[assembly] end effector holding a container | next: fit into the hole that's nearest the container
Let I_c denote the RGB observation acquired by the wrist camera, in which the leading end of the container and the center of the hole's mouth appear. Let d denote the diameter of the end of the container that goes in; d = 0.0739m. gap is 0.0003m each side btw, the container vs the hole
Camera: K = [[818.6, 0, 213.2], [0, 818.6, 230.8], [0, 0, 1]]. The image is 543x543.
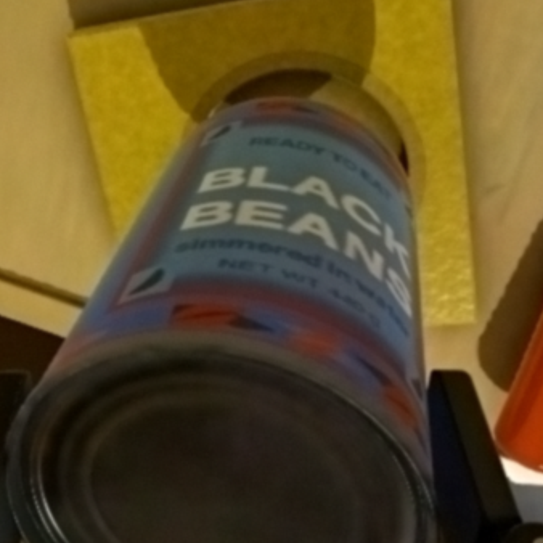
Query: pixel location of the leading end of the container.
(284, 218)

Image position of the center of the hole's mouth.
(298, 175)

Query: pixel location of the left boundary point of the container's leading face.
(163, 181)

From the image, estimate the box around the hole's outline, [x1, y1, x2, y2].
[193, 69, 408, 272]

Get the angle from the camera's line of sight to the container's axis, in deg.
28°

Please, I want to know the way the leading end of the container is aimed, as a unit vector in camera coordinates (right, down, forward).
[0.19, -0.47, 0.86]

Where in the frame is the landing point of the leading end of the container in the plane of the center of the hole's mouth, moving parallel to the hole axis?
(301, 164)

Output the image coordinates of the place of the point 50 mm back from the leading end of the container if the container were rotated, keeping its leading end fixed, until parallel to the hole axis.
(259, 296)

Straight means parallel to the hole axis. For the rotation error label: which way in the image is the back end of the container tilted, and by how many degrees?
Right, 2°

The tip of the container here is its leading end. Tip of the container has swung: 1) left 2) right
1

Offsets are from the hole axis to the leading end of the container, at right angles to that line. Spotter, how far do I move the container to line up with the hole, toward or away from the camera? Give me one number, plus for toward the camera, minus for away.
-4.3 mm

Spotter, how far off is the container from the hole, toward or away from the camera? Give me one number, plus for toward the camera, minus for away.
+4.3 mm

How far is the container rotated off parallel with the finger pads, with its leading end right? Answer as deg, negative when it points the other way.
+11

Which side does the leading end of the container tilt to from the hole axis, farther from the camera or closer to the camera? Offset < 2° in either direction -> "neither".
Closer

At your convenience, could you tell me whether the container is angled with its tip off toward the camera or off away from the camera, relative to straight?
Toward
